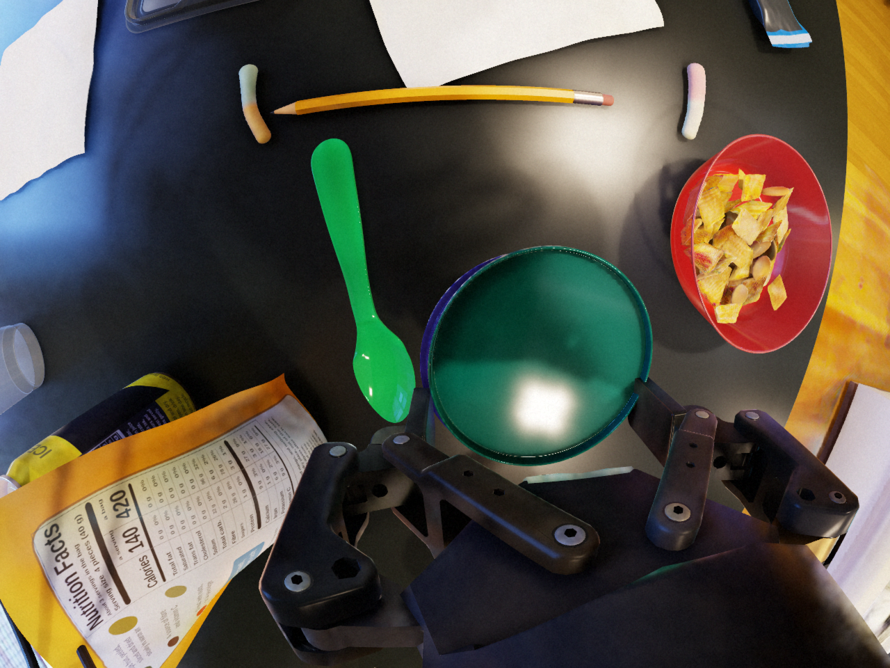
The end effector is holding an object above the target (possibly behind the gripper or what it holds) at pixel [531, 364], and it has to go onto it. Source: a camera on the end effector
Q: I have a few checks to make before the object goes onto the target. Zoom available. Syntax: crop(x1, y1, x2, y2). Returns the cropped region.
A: crop(300, 190, 740, 630)
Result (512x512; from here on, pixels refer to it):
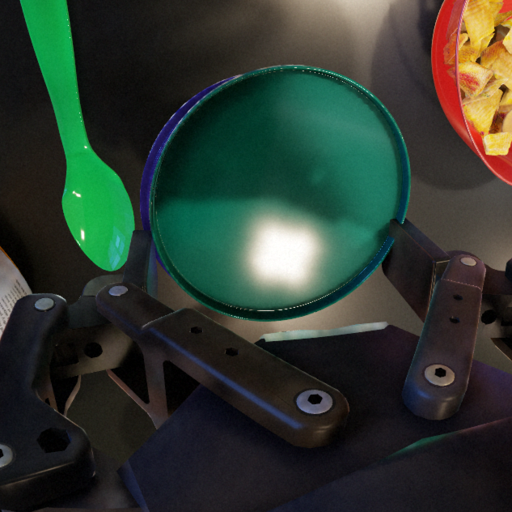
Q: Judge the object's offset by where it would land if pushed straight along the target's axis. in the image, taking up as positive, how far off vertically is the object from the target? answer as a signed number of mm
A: +2.8 mm
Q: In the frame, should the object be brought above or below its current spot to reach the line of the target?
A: Below
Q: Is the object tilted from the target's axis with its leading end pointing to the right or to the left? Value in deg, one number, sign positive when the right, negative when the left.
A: 0.8
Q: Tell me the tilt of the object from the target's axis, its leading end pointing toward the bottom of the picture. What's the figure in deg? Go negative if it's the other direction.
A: -1.0
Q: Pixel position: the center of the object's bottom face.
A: (283, 198)
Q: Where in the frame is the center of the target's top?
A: (269, 203)
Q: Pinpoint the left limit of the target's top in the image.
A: (139, 203)
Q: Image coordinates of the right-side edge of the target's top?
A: (385, 200)
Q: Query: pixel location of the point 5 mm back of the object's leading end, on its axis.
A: (287, 203)
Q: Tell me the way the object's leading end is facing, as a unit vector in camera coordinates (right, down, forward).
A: [0.01, -0.28, 0.96]
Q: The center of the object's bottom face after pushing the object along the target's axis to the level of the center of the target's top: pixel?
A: (281, 195)
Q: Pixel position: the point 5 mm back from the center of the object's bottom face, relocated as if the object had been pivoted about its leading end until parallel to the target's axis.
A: (287, 203)
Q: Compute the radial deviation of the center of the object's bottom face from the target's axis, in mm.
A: 4.9
